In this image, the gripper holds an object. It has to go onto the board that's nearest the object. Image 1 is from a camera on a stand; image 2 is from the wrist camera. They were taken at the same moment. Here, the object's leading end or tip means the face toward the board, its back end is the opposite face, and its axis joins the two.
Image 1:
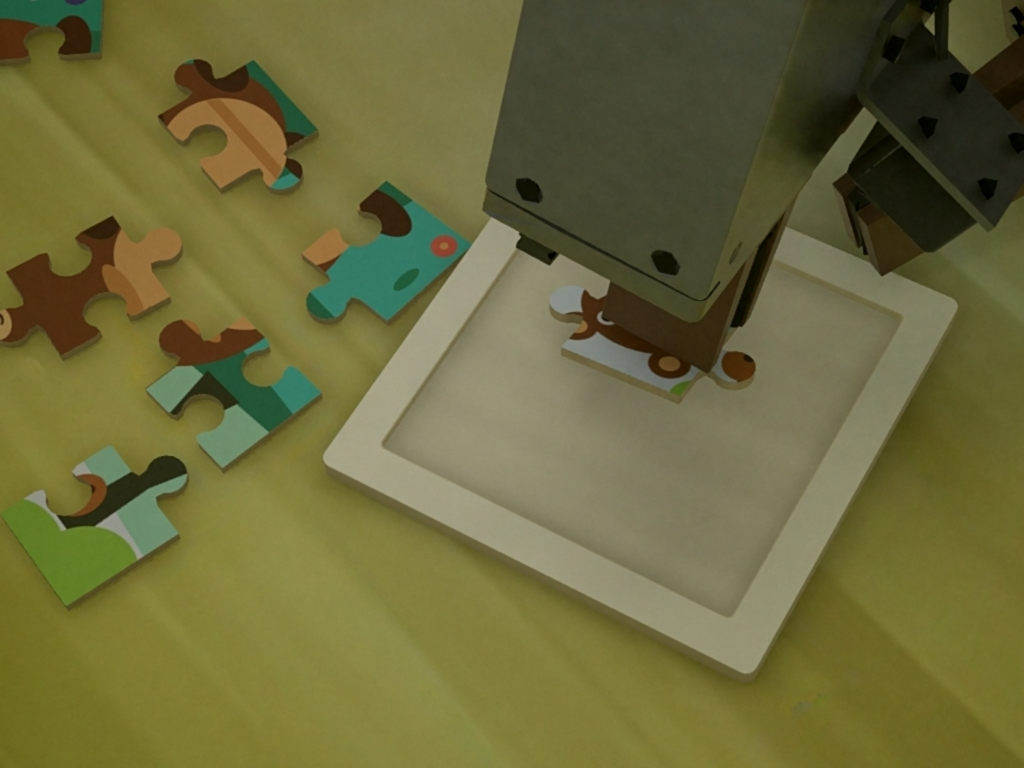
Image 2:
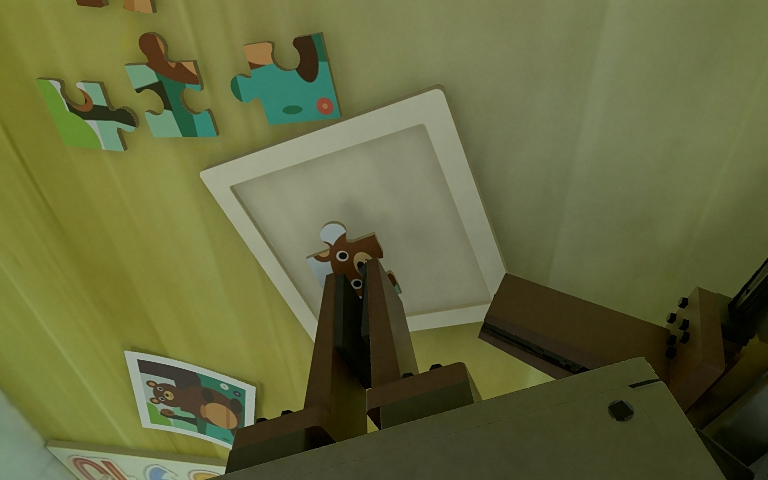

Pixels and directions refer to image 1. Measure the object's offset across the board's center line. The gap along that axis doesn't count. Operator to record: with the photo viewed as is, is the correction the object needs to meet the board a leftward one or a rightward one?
Leftward

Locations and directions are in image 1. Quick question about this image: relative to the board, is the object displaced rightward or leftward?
It's displaced rightward.

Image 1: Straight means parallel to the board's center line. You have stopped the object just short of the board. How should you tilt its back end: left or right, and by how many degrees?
Left, 3°

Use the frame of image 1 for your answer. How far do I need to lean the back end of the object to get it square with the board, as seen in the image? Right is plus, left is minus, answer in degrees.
-3°

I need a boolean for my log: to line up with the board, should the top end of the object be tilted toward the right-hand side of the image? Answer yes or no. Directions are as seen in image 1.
no

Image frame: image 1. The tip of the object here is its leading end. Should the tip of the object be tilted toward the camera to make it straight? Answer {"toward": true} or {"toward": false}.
{"toward": false}

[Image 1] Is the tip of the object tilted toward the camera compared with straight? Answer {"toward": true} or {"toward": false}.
{"toward": true}
